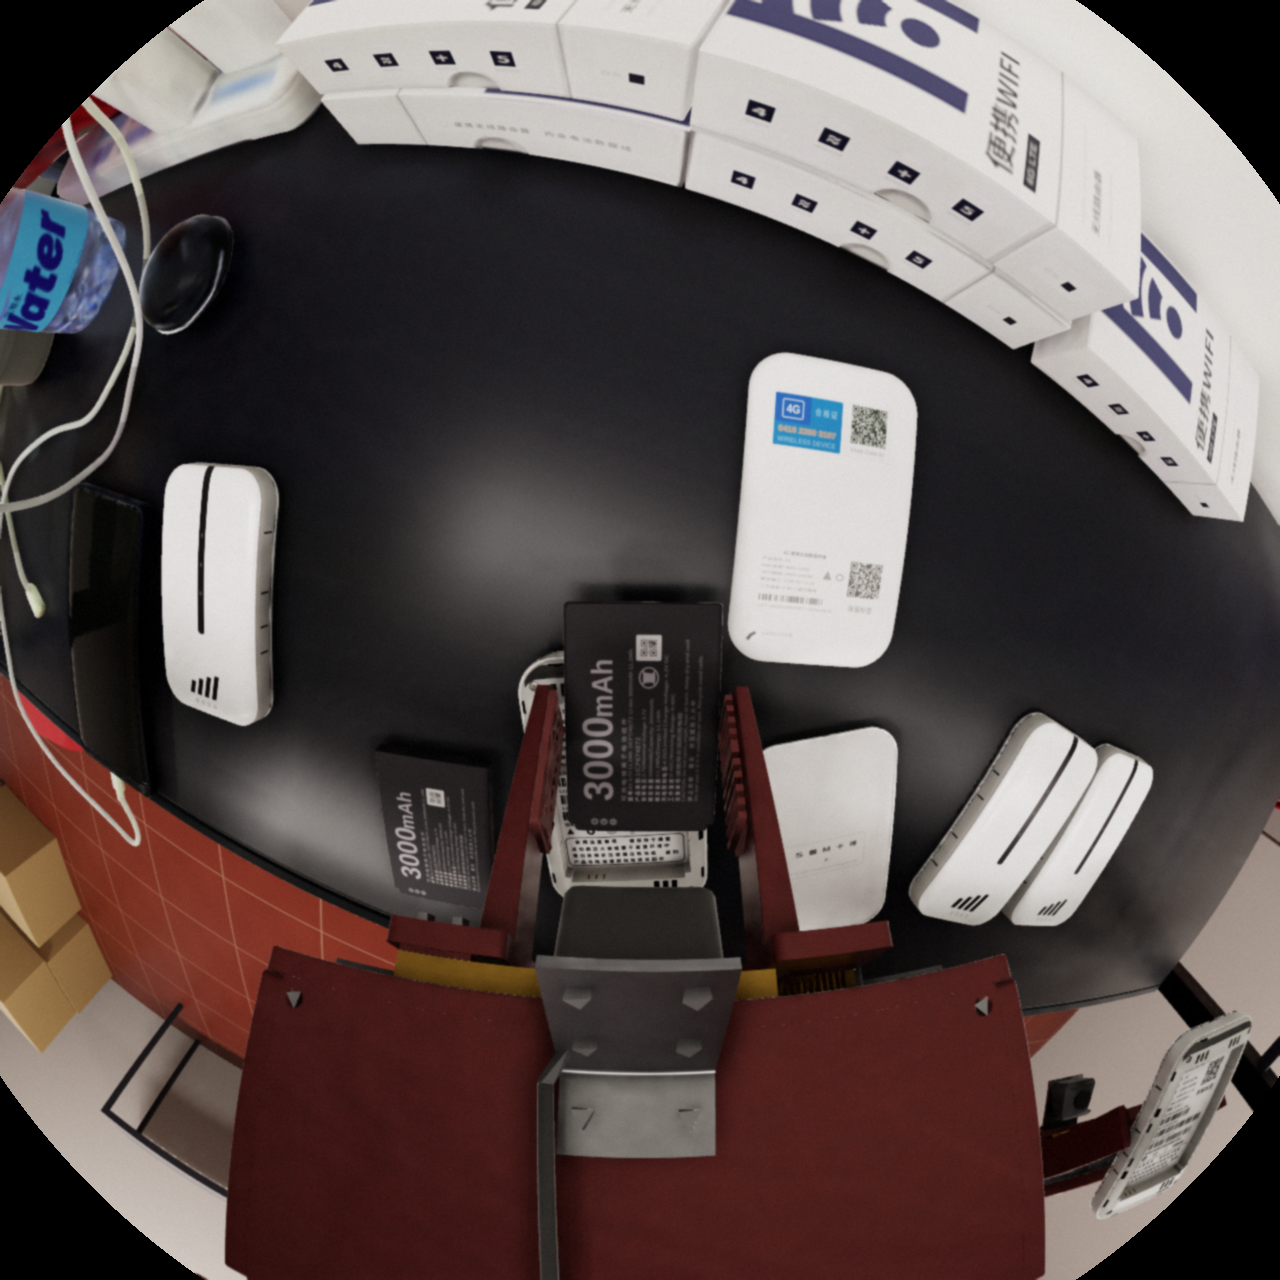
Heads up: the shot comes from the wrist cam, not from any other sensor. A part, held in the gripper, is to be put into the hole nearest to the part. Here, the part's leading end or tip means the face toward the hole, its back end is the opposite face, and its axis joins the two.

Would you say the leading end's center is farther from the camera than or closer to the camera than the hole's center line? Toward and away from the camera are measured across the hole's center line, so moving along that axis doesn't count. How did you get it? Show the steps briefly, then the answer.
Leading end at (642, 718), hole at (619, 798)
Gap along the axis ≈ 5.5 mm
Pushed straight in, it lands at (642, 712)
Its miss has a component of 87.4 px closer to the camera
Scale that way ≈ 2.58 px/mm
Offset = 87.4 / 2.58 = 33.9 mm
=> Closer

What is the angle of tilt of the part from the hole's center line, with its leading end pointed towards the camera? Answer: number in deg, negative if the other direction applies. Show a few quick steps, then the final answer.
Leading end at (642, 718)
10 mm back along its center line: (642, 727)
If it were straight, that would be at (641, 731)
The difference has a component of 3.9 px closer to the camera
At about 2.99 px/mm, that's 3.9 / 2.99 = 1.3 mm
Its back end leans asin(1.3 / 10) = 7° that way, so its leading end points farther from the camera
=> -7

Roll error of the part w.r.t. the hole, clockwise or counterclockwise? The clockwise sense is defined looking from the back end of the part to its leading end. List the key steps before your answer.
Across its leading end, its midline runs from (567, 717) to (716, 718)
Matched to the hole, that would run from (567, 723) to (716, 713)
So it's rolled about 5° clockwise
=> Clockwise
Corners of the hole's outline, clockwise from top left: (534, 701), (684, 692), (692, 876), (565, 882)
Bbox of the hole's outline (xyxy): [534, 692, 692, 882]
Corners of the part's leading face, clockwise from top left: (565, 600), (720, 602), (711, 822), (570, 822)
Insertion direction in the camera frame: [0.01, -0.25, 0.97]
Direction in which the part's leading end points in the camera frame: [0.00, -0.12, 0.99]
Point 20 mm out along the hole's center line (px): (616, 830)
